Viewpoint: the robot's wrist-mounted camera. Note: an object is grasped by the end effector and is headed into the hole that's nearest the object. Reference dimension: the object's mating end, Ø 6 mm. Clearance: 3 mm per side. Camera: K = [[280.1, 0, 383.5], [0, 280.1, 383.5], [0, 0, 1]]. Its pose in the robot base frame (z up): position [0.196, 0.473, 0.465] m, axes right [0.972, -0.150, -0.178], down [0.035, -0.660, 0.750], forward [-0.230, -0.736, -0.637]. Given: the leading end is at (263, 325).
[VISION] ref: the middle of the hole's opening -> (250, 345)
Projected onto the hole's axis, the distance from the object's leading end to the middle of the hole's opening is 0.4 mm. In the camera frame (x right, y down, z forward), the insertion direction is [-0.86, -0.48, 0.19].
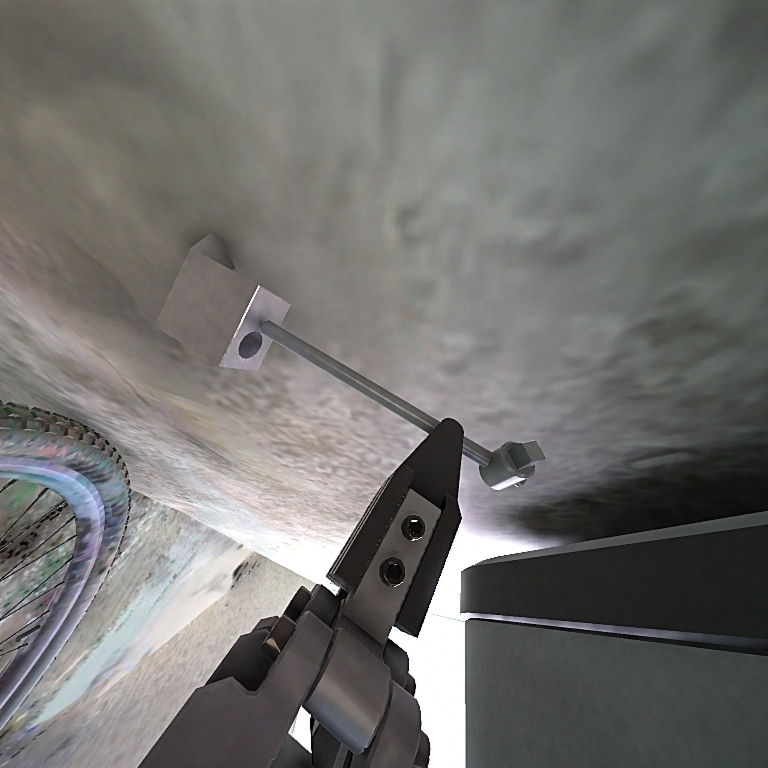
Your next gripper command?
Tilt the object's tail end 4.0° toward the viewer, pivoting on its leading end. Shift the object 0.92 cm toward the bottom of the picture. Then push it straight in.
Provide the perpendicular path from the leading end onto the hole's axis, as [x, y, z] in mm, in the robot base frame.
[-4.1, -4.3, 7.1]
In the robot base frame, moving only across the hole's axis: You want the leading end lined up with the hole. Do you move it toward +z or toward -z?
+z
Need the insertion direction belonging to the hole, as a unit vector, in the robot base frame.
[-0.89, 0.31, -0.33]
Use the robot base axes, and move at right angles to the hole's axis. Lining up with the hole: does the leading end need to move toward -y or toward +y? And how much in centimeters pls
0.43 cm -y
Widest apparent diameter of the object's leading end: 15 px
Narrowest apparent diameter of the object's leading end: 9 px
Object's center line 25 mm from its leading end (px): (316, 356)
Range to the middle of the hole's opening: 12.3 cm
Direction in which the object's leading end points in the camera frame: [-0.85, -0.50, 0.12]
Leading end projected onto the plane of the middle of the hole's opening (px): (263, 325)
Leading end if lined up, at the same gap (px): (251, 345)
